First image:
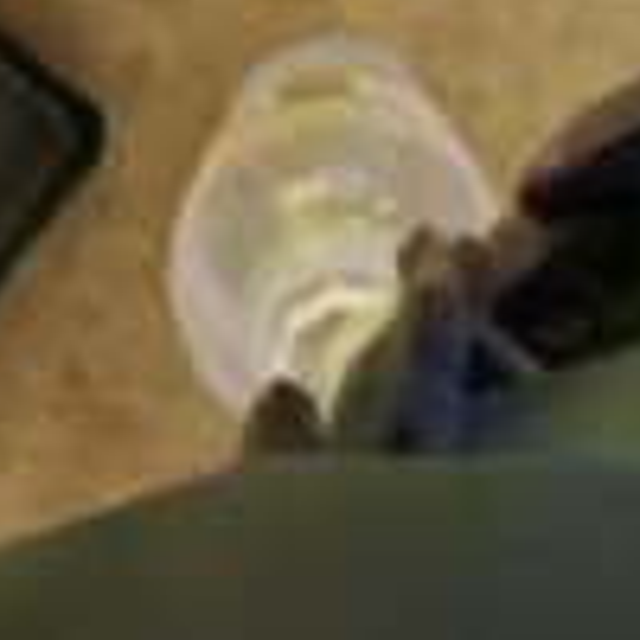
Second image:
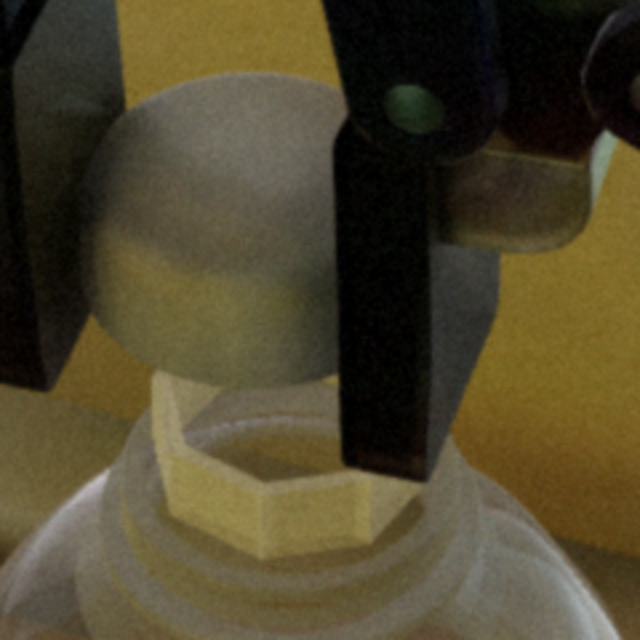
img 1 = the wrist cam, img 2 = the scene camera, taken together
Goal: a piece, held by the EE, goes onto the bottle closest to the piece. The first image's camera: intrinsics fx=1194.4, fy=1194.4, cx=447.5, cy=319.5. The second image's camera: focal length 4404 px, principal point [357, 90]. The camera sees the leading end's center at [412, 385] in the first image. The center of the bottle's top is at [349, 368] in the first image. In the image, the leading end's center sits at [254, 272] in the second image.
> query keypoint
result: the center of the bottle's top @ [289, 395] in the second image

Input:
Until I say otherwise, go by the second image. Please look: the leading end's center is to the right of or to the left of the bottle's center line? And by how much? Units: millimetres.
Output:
2.9 mm left
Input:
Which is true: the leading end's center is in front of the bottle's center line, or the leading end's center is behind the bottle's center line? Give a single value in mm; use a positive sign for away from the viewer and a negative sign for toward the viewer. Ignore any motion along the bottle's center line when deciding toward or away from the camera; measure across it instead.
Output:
8.6
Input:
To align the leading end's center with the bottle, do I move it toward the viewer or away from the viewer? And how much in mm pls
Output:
8.6 mm toward
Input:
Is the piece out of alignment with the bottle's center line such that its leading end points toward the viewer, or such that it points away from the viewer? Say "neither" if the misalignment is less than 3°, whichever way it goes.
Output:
neither
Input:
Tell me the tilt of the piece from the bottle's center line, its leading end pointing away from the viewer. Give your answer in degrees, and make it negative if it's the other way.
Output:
-0.3
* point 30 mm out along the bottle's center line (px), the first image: [355, 453]
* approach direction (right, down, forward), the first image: [-0.10, -0.32, 0.94]
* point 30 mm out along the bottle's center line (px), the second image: [289, 113]
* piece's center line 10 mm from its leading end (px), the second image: [253, 179]
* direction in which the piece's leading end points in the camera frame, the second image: [-0.01, 0.77, 0.64]
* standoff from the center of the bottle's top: 5.7 mm
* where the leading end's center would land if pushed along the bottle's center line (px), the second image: [254, 323]
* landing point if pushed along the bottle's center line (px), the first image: [409, 371]
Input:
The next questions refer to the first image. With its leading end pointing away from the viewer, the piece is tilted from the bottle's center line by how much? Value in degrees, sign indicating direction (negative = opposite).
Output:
-0.3
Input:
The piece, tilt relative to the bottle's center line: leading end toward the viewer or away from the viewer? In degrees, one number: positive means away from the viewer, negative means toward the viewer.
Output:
-0.3
